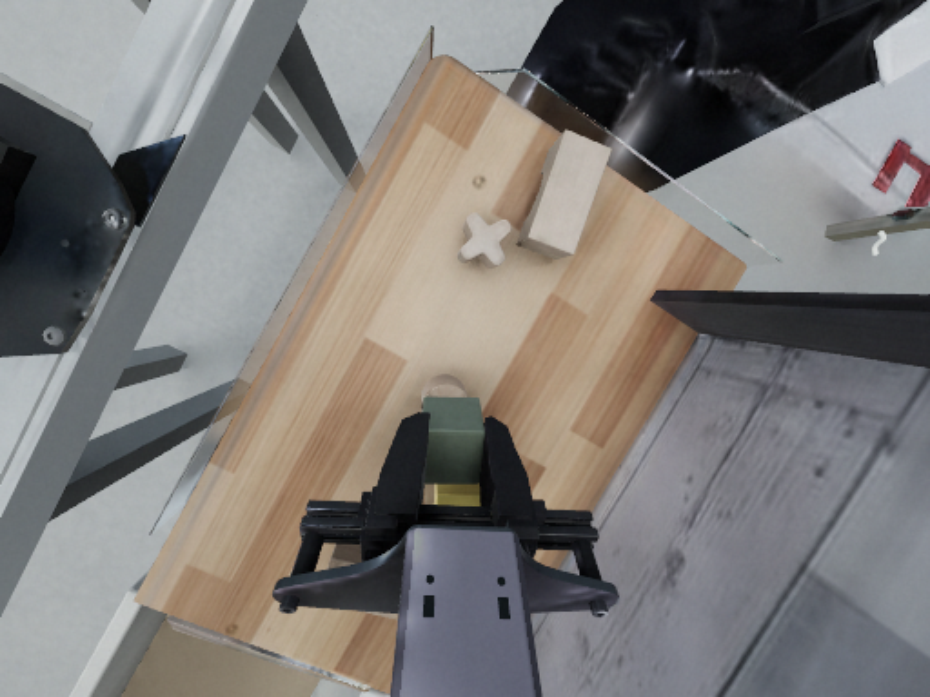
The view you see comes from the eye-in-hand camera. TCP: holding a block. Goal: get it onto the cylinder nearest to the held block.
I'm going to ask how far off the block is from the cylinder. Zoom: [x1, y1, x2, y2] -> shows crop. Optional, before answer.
[350, 330, 540, 520]
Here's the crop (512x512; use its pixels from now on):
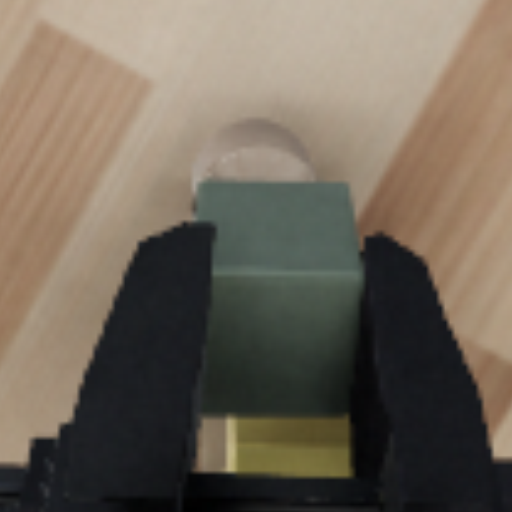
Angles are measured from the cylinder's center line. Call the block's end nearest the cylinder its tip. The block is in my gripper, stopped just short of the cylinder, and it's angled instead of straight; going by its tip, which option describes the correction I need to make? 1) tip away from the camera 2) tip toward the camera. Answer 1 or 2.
1
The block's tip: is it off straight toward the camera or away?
Toward, by 15°.
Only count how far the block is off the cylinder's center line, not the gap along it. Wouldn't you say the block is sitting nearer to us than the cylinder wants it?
Yes
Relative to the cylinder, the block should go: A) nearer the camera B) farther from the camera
B
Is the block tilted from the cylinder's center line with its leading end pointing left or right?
right
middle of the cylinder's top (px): (259, 212)
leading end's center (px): (271, 247)
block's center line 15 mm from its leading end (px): (272, 299)
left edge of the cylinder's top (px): (191, 227)
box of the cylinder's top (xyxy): [191, 147, 326, 277]
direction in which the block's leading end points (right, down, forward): [-0.05, -0.40, 0.92]
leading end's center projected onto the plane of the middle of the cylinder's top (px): (261, 197)
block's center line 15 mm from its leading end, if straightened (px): (277, 276)
